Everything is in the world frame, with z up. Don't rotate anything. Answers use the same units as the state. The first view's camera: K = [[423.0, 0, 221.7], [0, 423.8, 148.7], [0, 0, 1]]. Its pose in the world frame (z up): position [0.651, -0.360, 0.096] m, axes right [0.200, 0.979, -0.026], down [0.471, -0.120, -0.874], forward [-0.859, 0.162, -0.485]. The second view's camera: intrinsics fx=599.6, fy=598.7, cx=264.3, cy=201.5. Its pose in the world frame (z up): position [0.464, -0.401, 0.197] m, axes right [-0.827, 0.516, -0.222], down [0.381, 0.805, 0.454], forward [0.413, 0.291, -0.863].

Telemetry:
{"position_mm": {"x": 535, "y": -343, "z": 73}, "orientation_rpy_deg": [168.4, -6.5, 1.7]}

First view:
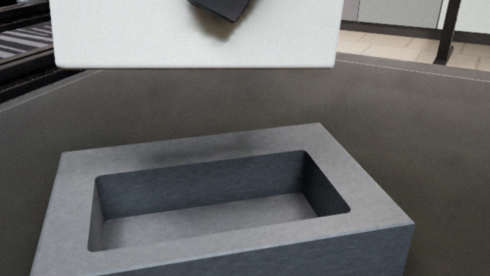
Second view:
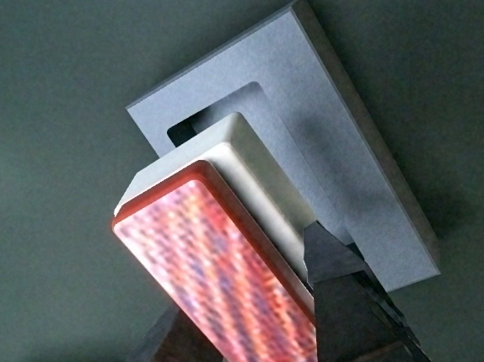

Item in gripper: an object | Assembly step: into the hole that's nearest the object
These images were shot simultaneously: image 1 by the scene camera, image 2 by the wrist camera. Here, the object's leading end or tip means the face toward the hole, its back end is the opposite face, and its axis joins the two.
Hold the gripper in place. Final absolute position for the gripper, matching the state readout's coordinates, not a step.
{"x": 535, "y": -343, "z": 73}

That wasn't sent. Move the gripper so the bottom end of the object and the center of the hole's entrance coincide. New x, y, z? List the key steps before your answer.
Now at {"x": 535, "y": -343, "z": 73}
Move by {"x": 10, "y": 2, "z": -39}
x: 535 + 10 = 545
y: -343 + 2 = -341
z: 73 - 39 = 34
Answer: {"x": 545, "y": -341, "z": 34}
